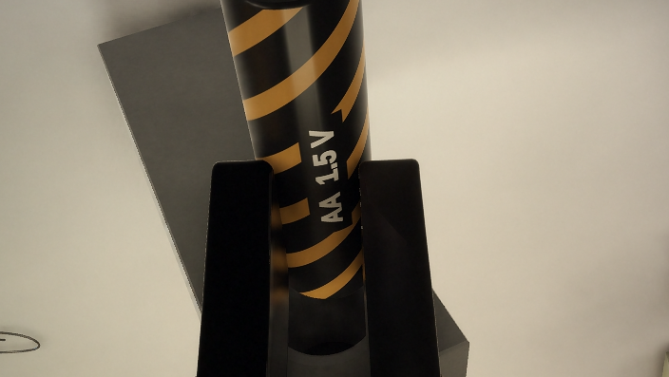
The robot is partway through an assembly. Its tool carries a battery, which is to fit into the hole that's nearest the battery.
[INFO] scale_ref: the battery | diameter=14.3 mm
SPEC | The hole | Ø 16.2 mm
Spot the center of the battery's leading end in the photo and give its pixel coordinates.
(328, 261)

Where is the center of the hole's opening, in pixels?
(322, 308)

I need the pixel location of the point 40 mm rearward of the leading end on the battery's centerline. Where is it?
(296, 33)

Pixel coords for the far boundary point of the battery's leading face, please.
(323, 224)

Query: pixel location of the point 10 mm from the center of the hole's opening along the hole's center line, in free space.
(317, 267)

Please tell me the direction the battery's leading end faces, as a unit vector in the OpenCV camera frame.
[0.09, 0.68, 0.73]

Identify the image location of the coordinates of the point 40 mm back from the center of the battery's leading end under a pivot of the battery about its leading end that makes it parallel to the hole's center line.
(300, 30)

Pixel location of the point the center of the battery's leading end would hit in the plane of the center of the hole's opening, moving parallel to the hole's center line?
(332, 292)

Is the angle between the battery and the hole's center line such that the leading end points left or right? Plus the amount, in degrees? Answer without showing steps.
right, 1°

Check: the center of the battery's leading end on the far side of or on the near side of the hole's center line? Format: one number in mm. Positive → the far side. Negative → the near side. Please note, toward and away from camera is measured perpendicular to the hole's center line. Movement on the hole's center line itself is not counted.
2.7

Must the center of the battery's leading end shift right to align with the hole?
no

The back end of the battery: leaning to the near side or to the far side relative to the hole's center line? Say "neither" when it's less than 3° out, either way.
neither

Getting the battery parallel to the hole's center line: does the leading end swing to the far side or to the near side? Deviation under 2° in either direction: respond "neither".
neither

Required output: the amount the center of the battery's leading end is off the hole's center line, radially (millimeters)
3.2 mm
